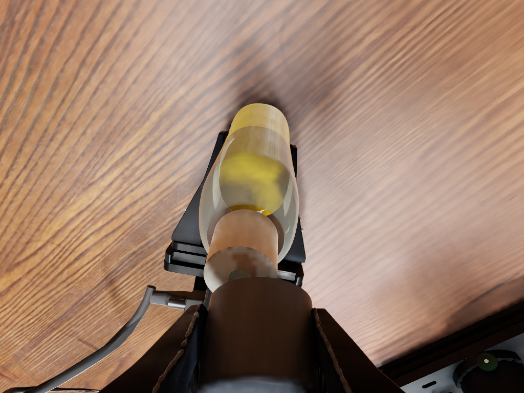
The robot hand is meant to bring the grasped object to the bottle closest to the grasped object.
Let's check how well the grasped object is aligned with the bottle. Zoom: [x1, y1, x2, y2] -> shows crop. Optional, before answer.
[190, 163, 420, 393]
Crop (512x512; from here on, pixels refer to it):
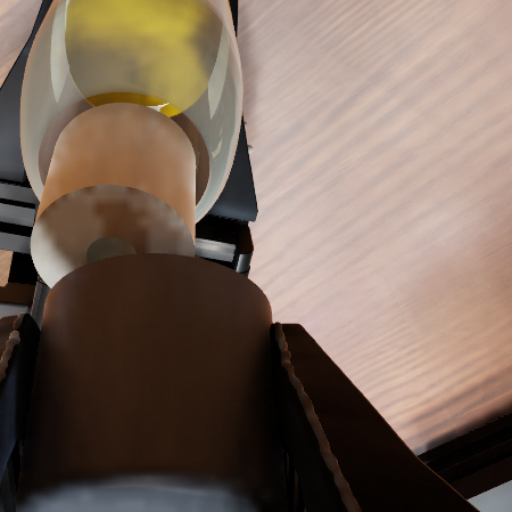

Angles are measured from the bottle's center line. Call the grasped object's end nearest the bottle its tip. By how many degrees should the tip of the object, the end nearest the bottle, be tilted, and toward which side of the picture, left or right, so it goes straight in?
2° to the right

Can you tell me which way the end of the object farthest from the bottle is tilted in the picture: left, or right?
Right

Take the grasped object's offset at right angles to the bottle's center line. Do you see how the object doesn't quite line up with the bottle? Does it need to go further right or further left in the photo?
It needs to go further left.

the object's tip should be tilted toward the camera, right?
no
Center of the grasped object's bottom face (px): x=157, y=317
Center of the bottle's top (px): x=111, y=256
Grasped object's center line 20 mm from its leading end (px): x=152, y=472
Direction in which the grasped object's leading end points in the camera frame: [0.03, -0.67, 0.74]
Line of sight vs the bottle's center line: 42°
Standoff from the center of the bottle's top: 12 mm
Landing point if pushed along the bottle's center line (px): x=160, y=259
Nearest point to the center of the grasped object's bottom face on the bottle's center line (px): x=103, y=315
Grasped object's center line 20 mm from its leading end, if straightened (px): x=151, y=449
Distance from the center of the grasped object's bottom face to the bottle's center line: 8 mm
